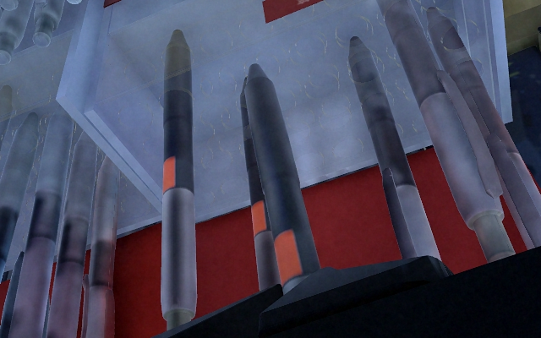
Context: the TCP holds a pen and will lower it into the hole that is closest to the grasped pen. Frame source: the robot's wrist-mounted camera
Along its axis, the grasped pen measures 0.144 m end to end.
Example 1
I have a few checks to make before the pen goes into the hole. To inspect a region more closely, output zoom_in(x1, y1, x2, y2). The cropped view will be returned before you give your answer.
zoom_in(190, 10, 320, 140)
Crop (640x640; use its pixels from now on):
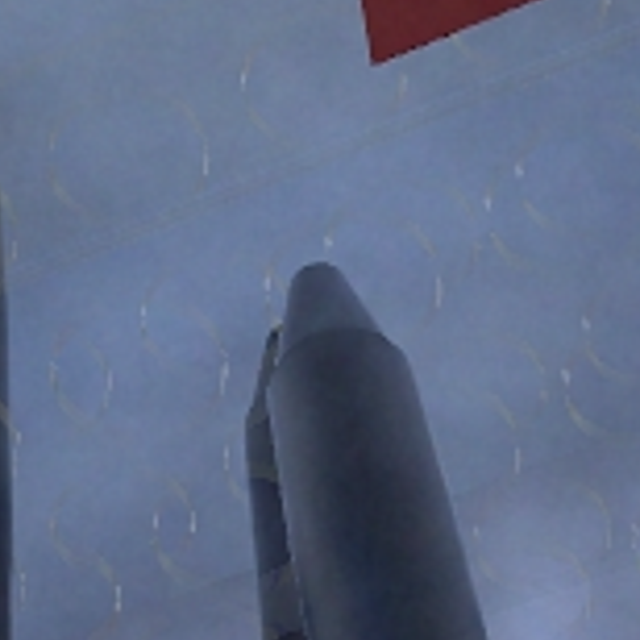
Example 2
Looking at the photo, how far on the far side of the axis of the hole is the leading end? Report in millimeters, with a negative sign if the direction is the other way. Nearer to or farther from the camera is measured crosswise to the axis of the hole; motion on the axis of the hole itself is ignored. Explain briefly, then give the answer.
Leading end at (316, 277), hole at (354, 294)
Gap along the axis ≈ 3.7 mm
Pushed straight in, it lands at (312, 246)
Its miss has a component of 52.4 px towards the camera
Scale that way ≈ 11.53 px/mm
Offset = 52.4 / 11.53 = 4.5 mm
Answer: -4.5
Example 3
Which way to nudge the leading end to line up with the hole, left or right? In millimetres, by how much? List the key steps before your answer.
Leading end at (316, 277), hole at (354, 294)
Gap along the axis ≈ 3.7 mm
Pushed straight in, it lands at (312, 246)
Its miss has a component of 35.6 px left
Scale that way ≈ 13.85 px/mm
Offset = 35.6 / 13.85 = 2.6 mm
Answer: right, 2.6 mm
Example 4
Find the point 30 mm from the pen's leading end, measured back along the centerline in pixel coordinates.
(376, 550)
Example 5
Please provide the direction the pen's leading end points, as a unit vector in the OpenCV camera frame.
[-0.15, -0.70, 0.70]
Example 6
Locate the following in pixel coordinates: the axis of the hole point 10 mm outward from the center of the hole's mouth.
(365, 377)
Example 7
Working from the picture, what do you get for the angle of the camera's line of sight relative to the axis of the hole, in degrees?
36°
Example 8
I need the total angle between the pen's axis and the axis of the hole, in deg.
3°
